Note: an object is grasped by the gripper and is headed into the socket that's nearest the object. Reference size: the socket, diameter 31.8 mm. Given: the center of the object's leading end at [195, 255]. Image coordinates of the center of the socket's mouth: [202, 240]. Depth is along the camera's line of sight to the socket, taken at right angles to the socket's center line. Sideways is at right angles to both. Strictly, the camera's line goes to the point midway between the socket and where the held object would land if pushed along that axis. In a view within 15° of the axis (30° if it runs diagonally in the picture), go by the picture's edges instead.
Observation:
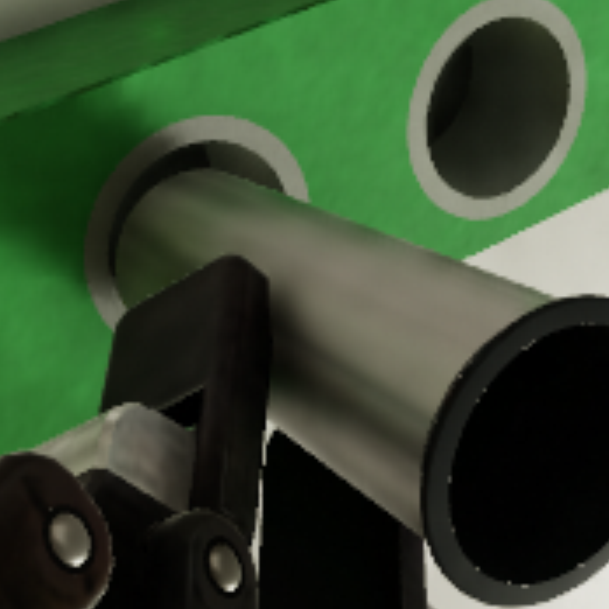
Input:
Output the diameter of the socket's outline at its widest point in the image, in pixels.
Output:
204
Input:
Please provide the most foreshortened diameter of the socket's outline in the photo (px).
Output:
170
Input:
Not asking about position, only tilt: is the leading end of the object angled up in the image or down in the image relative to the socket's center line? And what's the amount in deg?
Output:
3.1° down
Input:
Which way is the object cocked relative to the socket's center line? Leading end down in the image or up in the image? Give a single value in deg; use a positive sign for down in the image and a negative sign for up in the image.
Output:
3.1
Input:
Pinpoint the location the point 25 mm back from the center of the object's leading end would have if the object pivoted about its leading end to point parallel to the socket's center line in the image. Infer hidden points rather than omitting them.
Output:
[279, 314]
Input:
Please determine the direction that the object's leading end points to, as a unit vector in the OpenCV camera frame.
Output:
[-0.50, -0.30, 0.81]
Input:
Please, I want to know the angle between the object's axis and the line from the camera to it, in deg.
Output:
29.9
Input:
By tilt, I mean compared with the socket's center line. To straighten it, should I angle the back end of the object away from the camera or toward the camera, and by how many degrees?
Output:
Away from the camera, 3.9 degrees
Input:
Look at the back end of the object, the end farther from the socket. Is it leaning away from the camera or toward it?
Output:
Toward it
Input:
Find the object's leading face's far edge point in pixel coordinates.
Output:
[257, 296]
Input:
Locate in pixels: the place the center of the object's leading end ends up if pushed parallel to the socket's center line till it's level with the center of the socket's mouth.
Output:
[183, 246]
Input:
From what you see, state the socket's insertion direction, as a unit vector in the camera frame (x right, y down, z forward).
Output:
[-0.52, -0.37, 0.77]
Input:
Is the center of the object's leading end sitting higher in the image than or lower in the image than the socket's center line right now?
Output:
Lower
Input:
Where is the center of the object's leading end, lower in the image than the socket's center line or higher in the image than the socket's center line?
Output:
Lower
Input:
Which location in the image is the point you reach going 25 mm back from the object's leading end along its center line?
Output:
[276, 300]
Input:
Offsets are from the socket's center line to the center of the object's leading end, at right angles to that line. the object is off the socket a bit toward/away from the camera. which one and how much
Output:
toward, 2.3 mm
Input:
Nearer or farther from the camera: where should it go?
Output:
farther
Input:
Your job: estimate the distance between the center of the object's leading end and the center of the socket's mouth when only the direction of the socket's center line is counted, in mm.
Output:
4.2
